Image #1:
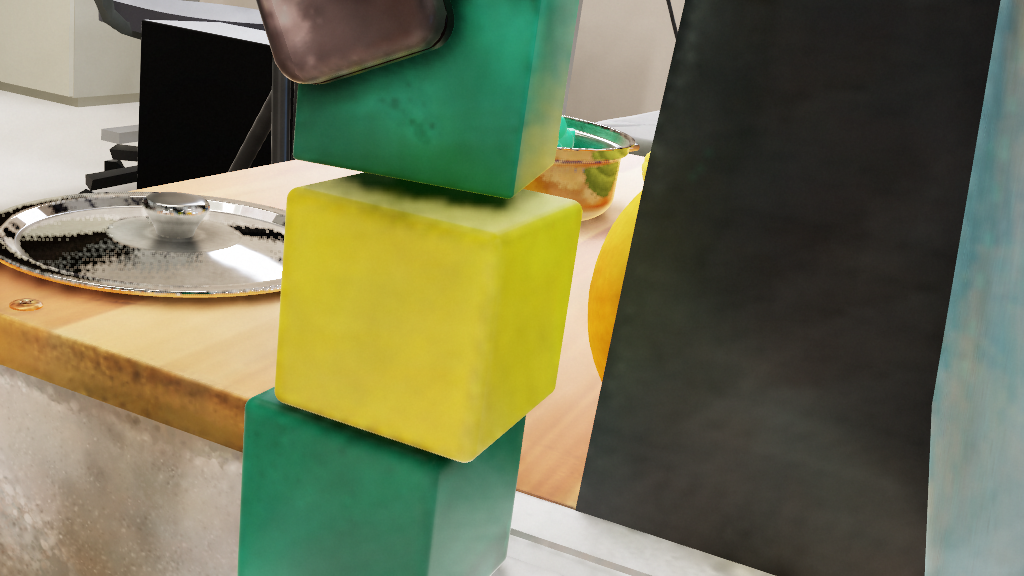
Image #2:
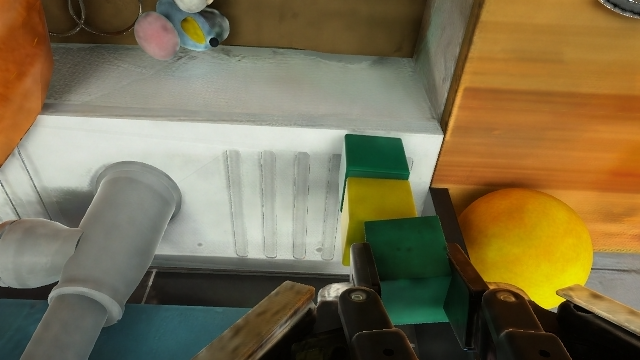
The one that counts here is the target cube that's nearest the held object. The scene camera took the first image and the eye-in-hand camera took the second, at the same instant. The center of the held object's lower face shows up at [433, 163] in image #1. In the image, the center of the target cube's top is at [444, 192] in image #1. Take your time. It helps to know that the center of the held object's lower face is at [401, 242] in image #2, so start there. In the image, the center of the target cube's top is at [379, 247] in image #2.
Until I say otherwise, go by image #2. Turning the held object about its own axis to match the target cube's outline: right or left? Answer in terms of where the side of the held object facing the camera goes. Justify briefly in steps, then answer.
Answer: Across its leading end, its midline runs from [365, 244] to [436, 239]
Matched to the target cube, that would run from [366, 240] to [435, 243]
So it's rolled about 11° left
Answer: right
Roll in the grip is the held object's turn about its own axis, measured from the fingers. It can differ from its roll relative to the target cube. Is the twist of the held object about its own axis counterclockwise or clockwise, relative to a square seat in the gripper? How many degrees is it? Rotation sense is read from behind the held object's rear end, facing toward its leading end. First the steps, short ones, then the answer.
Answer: Across its leading end, its midline runs from [365, 244] to [436, 239]
Square in the fingers, that would run from [365, 242] to [436, 241]
So it's rolled about 7° counterclockwise
Answer: counterclockwise, 7°
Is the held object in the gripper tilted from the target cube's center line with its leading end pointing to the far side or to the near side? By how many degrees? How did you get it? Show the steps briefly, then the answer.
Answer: If it were straight, the held object would be seen about 49° from end-on
It's seen about 49° from end-on
Its rear end leans 49 - 49 = 0°
Answer: 0°
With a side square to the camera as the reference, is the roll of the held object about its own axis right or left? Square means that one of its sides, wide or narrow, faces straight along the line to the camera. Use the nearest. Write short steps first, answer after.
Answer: Across its leading end, its midline runs from [365, 244] to [436, 239]
Square to the camera, that would run from [366, 247] to [436, 236]
So it's rolled about 6° right
Answer: right
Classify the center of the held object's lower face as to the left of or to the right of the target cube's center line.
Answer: right
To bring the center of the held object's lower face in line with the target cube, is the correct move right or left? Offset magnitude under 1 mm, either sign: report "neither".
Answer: left
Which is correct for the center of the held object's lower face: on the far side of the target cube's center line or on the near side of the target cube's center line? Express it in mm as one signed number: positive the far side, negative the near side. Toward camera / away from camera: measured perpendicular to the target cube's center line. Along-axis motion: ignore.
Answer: -3.9
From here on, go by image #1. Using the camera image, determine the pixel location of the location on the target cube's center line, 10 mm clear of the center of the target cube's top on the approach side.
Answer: [454, 115]
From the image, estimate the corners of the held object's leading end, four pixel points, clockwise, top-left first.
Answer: [290, 159], [371, 133], [554, 165], [511, 200]
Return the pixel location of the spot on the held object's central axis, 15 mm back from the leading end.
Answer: [446, 53]
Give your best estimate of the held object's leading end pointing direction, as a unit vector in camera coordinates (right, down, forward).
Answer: [-0.14, 0.95, 0.30]
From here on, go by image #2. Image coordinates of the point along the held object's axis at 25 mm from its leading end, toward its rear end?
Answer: [410, 293]
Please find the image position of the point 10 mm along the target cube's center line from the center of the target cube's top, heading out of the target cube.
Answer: [381, 266]
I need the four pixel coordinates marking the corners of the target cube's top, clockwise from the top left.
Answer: [349, 222], [420, 225], [405, 270], [341, 267]
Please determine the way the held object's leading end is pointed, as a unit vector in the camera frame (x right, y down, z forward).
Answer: [0.01, -0.65, 0.76]
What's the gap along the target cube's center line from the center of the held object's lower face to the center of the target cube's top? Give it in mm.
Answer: 1.7 mm
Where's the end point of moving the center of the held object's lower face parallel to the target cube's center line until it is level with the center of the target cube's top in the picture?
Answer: [400, 238]
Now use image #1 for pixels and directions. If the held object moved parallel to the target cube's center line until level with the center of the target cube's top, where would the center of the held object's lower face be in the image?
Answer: [431, 175]
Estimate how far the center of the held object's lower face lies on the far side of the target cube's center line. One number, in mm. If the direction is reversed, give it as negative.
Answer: 10.1
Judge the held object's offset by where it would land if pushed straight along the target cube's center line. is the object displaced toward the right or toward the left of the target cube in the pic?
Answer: toward the left
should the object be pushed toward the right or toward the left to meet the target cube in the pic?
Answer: toward the right
